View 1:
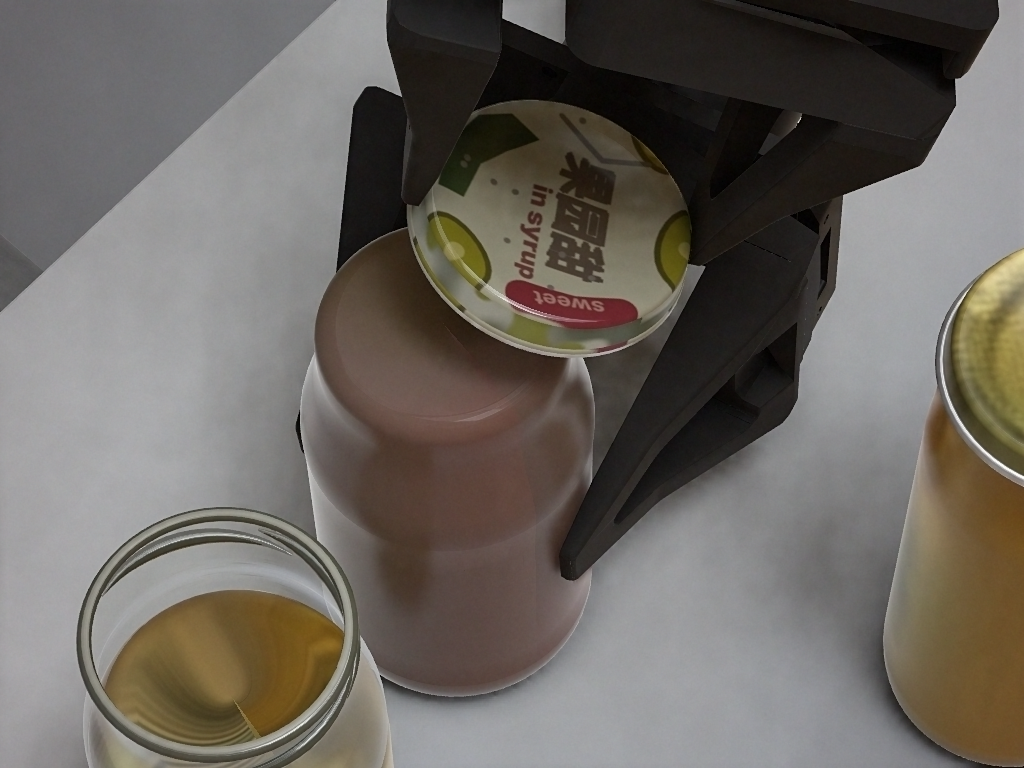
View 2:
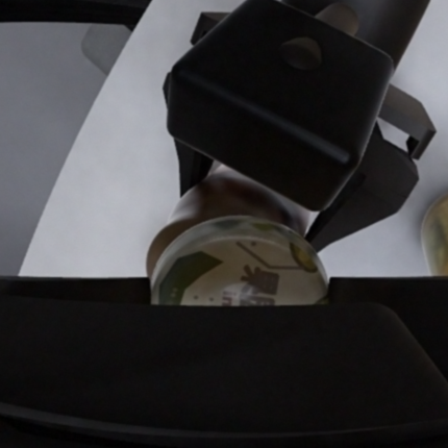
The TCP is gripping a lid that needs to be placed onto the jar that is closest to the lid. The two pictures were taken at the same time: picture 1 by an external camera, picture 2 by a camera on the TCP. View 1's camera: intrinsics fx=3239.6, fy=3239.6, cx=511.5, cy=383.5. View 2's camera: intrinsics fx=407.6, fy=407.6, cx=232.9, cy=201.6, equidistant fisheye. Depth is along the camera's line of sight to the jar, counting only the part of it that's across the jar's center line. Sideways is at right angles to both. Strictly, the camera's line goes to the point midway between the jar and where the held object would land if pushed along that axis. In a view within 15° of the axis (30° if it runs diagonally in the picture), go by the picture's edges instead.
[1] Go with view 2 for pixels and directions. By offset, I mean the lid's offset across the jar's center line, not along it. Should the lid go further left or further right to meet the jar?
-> left
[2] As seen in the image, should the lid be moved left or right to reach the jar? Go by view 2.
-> Left
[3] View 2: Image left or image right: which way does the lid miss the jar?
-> Image right
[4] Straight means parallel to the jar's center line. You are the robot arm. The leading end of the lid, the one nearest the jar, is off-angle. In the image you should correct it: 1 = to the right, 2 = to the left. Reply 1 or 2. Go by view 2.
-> 1
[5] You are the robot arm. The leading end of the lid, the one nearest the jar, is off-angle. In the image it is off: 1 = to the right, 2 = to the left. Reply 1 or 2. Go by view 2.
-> 2
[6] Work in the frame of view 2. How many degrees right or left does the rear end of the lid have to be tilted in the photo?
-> 12° left.
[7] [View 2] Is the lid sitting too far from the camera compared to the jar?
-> No
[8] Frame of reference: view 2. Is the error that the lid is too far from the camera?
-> No
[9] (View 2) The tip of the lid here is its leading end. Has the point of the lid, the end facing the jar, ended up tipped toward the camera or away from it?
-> Away from it
